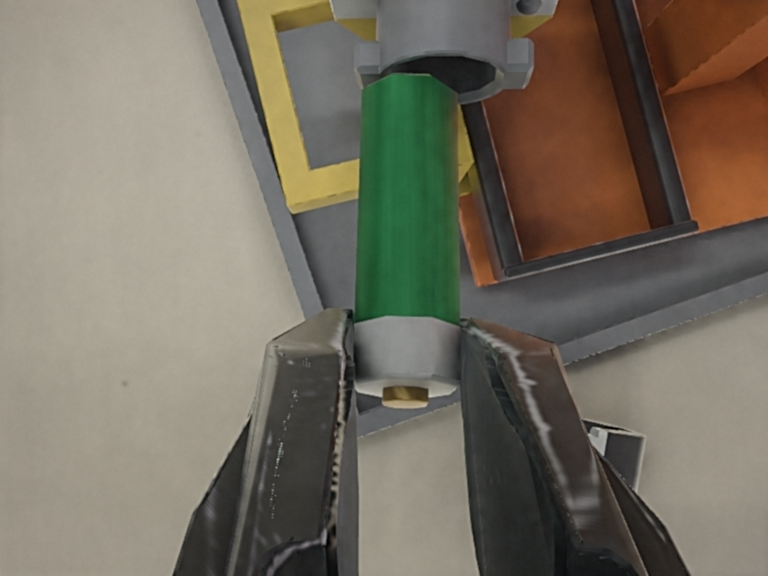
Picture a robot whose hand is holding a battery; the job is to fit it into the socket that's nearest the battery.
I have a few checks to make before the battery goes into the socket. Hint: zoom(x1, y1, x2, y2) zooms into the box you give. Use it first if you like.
zoom(170, 0, 600, 430)
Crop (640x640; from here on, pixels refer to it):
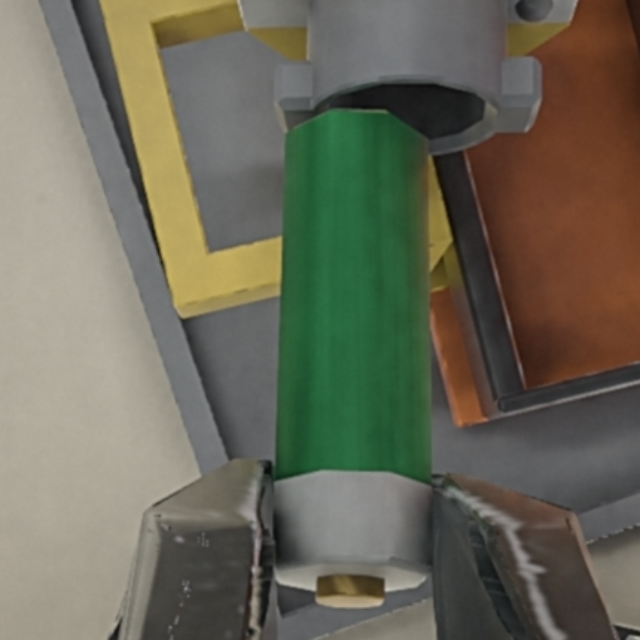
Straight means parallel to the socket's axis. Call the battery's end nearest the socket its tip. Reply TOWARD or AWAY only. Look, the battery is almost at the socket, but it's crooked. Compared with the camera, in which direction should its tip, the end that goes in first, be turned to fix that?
TOWARD
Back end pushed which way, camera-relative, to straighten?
Away from the camera.
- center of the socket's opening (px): [405, 121]
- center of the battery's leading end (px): [354, 145]
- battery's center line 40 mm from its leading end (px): [350, 535]
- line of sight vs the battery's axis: 58°
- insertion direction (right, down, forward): [0.01, -0.99, 0.14]
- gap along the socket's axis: 2.2 mm
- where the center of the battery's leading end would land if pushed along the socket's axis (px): [355, 123]
